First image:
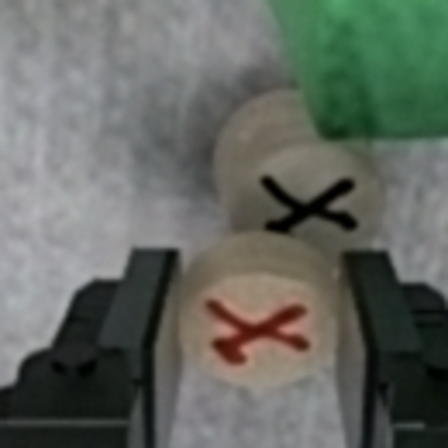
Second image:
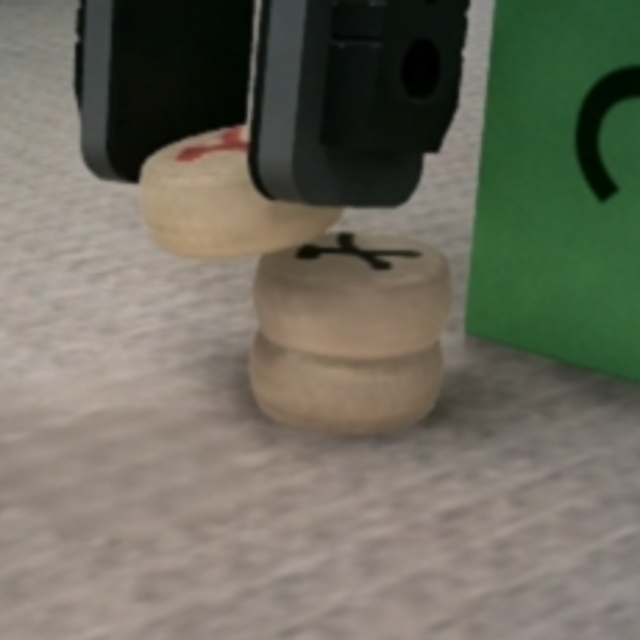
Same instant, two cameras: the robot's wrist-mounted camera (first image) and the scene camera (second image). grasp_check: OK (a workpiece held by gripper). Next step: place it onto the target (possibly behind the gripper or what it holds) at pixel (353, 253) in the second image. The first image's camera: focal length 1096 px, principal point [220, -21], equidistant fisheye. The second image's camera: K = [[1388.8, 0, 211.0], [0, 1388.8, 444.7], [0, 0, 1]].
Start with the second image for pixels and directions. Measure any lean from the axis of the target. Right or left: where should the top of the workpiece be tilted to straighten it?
right
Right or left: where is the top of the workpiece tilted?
left
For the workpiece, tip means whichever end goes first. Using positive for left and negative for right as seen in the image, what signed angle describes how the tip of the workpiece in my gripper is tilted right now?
-9°
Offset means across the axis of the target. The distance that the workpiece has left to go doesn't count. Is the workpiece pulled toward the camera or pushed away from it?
pulled
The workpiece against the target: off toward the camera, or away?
toward the camera
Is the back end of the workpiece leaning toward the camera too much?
Yes
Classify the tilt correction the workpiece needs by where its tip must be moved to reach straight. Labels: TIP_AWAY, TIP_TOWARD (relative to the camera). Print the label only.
TIP_TOWARD
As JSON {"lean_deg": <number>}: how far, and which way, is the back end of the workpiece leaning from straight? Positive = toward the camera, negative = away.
{"lean_deg": 2}
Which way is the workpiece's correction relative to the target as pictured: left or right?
Right
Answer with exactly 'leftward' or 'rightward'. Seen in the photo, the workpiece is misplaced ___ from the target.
leftward
